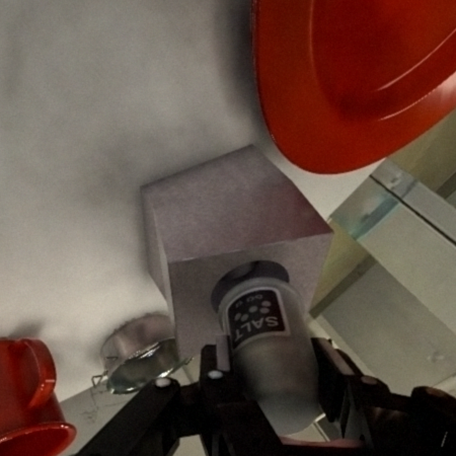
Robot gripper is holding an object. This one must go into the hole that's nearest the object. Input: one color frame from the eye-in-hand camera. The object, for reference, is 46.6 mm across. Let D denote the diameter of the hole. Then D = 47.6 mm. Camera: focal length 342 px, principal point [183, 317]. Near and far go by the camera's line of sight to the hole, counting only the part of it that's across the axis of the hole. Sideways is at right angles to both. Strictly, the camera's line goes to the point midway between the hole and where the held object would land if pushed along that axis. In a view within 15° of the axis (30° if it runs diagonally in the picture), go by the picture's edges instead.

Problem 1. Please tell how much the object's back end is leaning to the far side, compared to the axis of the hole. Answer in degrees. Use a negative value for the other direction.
-18

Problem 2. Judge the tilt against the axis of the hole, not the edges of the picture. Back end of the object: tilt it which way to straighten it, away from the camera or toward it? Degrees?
Away from the camera, 18°

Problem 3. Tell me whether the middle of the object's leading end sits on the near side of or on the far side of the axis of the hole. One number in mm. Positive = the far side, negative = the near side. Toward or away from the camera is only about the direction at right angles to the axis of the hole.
0
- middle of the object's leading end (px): [260, 312]
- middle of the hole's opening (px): [250, 292]
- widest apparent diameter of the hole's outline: 83 px
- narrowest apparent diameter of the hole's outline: 53 px
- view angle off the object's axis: 35°
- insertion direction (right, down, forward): [-0.19, -0.74, 0.65]
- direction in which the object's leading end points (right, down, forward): [0.06, -0.58, 0.81]
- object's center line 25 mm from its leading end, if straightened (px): [276, 348]
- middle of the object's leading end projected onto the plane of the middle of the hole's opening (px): [250, 291]
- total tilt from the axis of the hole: 20°
